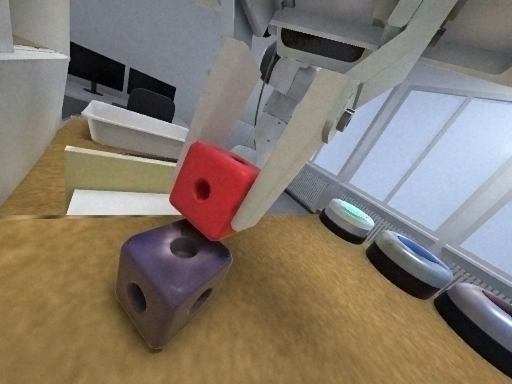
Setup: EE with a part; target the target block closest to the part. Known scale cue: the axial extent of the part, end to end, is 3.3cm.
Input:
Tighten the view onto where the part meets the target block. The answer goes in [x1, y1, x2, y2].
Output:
[90, 140, 290, 340]
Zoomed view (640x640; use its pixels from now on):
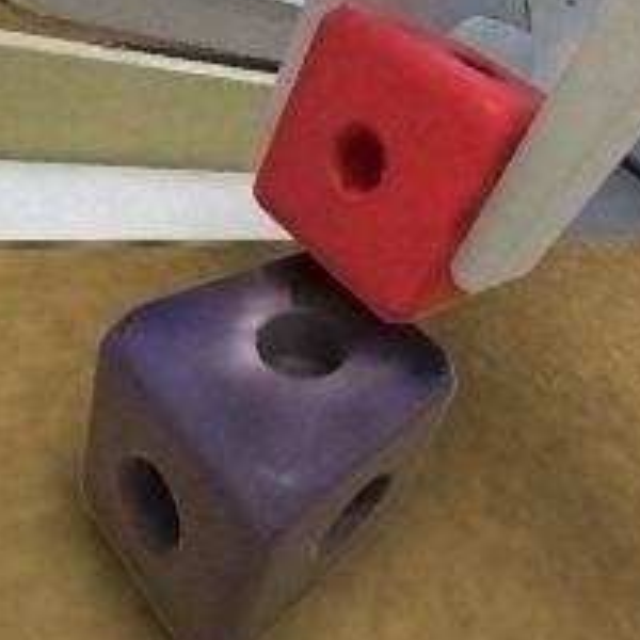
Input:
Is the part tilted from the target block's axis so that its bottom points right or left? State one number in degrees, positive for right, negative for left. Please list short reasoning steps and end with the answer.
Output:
Bottom at [387, 246]
30 mm back along its center line: [467, 84]
If it were straight, that would be at [450, 82]
The difference has a component of 18.3 px right
At about 6.83 px/mm, that's 18.3 / 6.83 = 2.7 mm
Its back end leans asin(2.7 / 30) = 5° that way, so its bottom points left
Answer: -5
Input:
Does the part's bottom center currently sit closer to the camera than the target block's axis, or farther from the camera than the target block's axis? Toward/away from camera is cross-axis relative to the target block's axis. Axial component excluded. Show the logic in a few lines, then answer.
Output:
Bottom at [387, 246], target block at [306, 340]
Gap along the axis ≈ 4.7 mm
Pushed straight on, it lands at [379, 268]
Its miss has a component of 88.1 px farther from the camera
Scale that way ≈ 4.53 px/mm
Offset = 88.1 / 4.53 = 19.4 mm
Answer: farther
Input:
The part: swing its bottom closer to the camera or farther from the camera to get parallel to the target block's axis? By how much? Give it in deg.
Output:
farther, 7 degrees
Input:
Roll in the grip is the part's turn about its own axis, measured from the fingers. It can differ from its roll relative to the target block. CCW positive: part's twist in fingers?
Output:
-2°
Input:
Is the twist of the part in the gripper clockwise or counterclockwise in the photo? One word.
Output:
clockwise
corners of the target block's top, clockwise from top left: [102, 310], [325, 238], [468, 363], [272, 515]
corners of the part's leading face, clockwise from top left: [240, 199], [386, 188], [508, 285], [389, 338]
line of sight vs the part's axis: 63 degrees
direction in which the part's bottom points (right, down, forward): [-0.47, 0.85, 0.24]
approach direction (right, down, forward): [-0.40, 0.84, 0.37]
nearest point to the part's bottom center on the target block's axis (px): [314, 314]
